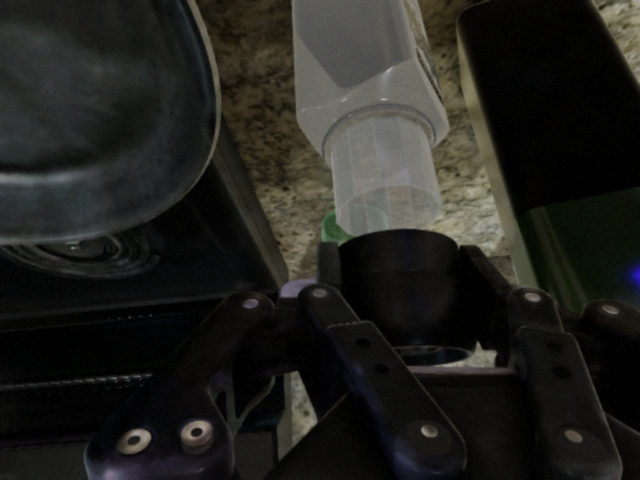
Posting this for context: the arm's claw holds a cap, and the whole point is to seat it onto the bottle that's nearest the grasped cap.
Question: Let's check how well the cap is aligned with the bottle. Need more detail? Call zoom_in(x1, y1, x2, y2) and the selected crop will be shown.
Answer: zoom_in(230, 130, 480, 380)
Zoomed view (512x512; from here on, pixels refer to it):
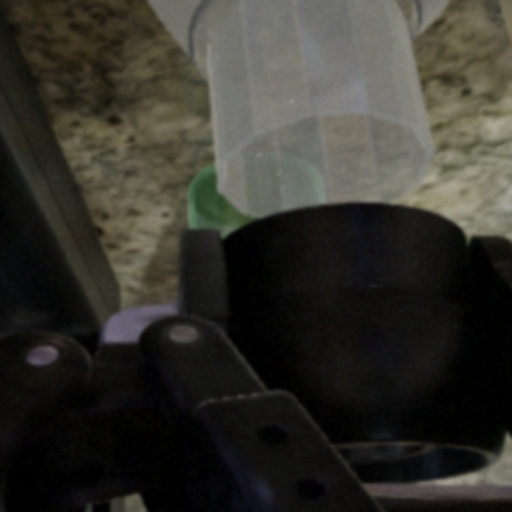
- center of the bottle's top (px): (323, 172)
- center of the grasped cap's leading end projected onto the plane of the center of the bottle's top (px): (326, 185)
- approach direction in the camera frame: [-0.05, -0.88, 0.48]

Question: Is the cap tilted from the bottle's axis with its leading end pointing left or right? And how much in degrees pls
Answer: 3° right

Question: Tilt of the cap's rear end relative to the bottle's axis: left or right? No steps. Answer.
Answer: left

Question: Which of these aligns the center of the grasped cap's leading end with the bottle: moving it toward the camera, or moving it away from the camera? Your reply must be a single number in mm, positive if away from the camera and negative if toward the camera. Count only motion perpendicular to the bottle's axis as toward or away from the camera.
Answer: -4.9

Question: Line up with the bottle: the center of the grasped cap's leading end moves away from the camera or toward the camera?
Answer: toward
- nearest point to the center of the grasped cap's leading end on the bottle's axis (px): (334, 243)
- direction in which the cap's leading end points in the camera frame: [-0.01, -0.91, 0.40]
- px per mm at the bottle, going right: 5.3
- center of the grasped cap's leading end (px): (336, 255)
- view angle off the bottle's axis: 59°
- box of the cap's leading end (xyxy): [211, 201, 466, 296]

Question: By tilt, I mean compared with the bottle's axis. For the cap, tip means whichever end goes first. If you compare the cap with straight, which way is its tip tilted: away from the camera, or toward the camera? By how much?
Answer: Toward the camera, 4 degrees

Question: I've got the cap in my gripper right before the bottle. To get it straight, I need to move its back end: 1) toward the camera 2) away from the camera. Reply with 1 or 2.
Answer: 1
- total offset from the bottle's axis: 4.9 mm
